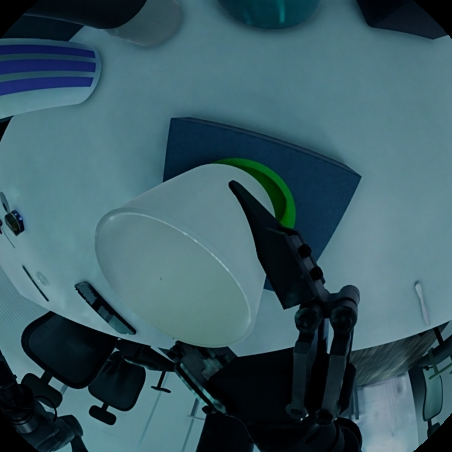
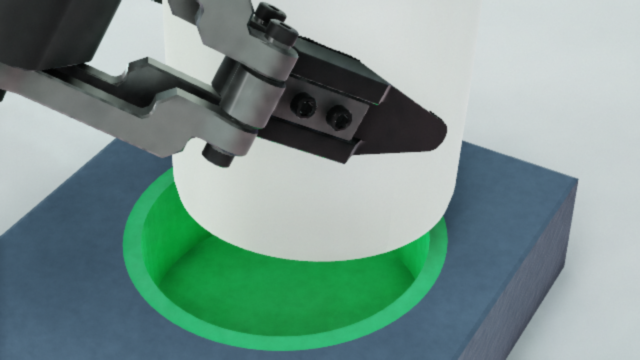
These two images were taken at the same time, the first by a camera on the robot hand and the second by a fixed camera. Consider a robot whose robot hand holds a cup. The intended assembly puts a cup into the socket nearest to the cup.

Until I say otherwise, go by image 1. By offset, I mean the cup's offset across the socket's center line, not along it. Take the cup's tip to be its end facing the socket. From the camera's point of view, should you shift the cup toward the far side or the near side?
The far side
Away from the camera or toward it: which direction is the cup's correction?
Away from the camera.
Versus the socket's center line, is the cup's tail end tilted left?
Yes
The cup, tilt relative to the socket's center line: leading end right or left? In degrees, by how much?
Right, 7 degrees
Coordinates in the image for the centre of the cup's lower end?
(221, 215)
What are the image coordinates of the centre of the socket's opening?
(236, 216)
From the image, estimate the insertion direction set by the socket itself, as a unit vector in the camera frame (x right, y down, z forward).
[0.20, -0.50, 0.84]
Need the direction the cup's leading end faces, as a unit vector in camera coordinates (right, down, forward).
[0.32, -0.48, 0.82]
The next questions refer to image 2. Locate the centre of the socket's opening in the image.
(285, 232)
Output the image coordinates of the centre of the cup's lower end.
(314, 184)
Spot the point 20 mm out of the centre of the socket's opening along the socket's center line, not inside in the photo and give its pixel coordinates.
(283, 175)
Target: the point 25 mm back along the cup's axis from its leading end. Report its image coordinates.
(317, 103)
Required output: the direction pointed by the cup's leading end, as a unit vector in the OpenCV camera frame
[-0.04, 0.84, 0.54]
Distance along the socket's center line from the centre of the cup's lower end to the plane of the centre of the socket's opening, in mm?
11.5 mm
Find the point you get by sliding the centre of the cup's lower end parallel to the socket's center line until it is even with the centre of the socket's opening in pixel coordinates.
(314, 216)
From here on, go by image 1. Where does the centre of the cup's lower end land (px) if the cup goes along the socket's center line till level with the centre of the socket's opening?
(225, 208)
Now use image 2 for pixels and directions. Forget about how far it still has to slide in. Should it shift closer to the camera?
Yes
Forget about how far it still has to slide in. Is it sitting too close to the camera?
No
